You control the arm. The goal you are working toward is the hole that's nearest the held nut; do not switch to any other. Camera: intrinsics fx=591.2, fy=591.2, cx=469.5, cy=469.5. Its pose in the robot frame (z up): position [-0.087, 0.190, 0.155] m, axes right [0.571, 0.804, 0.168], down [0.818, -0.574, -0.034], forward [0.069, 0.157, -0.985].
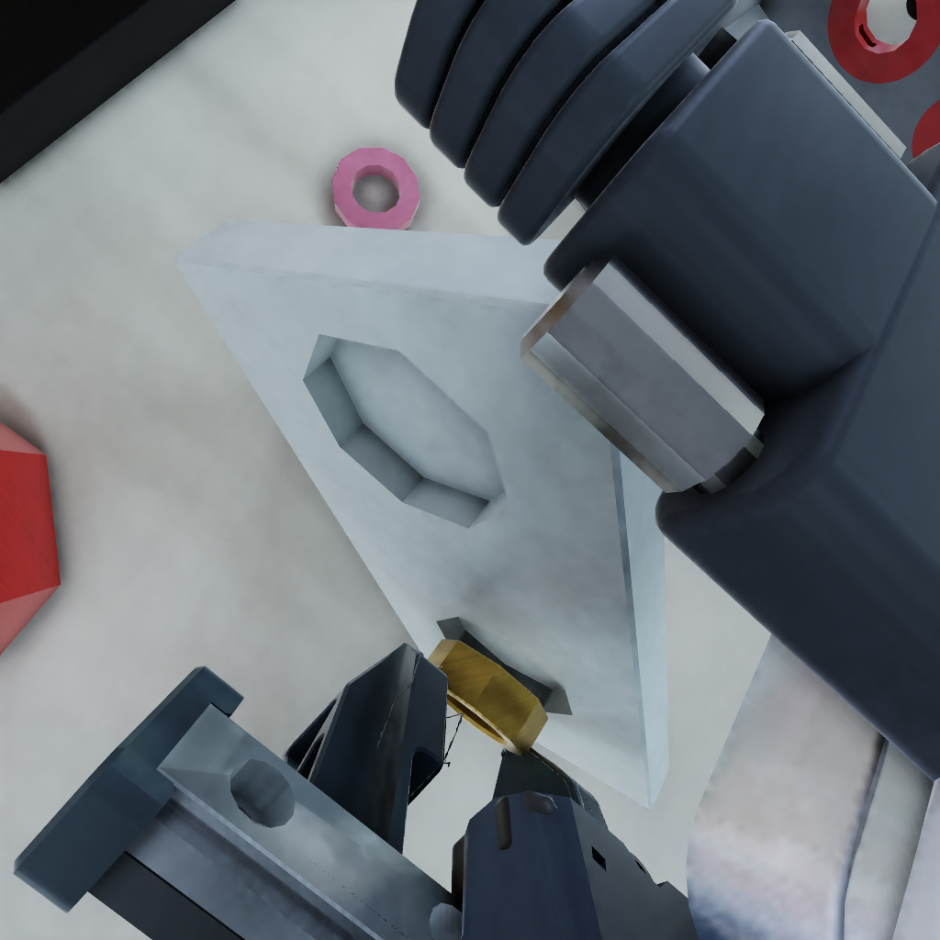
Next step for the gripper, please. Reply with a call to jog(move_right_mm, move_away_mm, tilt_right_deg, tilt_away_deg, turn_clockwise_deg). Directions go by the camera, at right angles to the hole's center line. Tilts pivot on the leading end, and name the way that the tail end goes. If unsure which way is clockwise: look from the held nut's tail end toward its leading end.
jog(0.3, -4.5, 2, -5, 0)
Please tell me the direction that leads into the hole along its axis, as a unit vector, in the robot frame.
[-0.21, 0.91, -0.36]
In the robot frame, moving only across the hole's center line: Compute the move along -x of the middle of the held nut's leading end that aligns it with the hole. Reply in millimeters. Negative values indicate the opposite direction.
1.7
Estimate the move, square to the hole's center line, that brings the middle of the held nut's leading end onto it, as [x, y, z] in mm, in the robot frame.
[-1.7, 1.2, 4.1]
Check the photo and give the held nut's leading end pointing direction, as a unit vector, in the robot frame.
[-0.22, 0.93, -0.28]
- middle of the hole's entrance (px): [502, 666]
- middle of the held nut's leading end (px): [494, 676]
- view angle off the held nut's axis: 80.0°
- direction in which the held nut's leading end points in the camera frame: [0.58, -0.71, 0.41]
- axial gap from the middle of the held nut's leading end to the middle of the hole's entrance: 1.6 mm
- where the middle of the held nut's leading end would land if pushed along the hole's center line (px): [498, 670]
